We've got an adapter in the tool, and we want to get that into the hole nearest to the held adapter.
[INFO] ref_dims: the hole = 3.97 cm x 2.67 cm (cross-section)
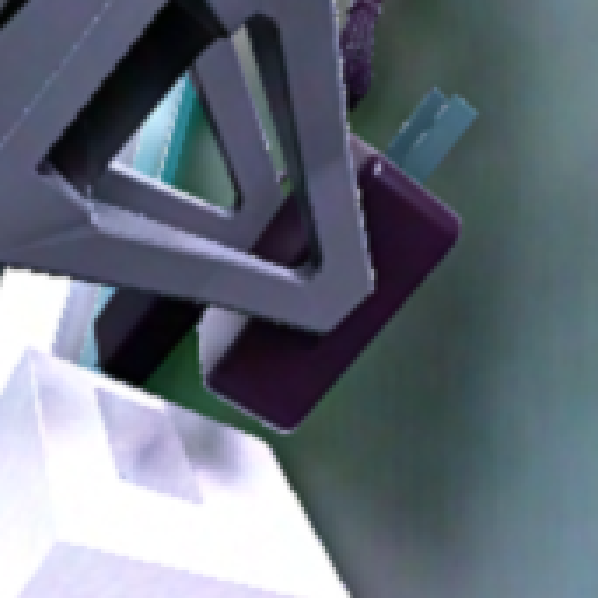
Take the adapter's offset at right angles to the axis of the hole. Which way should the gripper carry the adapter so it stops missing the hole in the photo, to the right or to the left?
It should carry it to the left.

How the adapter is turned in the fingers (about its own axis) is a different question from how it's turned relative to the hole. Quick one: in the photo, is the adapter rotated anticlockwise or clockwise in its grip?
It's rotated clockwise in its grip.

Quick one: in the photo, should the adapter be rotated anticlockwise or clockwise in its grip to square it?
It should be rotated anticlockwise in its grip.

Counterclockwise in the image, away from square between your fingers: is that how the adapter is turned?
No

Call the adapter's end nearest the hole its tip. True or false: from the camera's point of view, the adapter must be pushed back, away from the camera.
False

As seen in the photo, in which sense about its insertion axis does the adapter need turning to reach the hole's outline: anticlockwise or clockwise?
anticlockwise

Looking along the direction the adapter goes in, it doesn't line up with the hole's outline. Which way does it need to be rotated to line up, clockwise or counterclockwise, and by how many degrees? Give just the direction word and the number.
counterclockwise 16
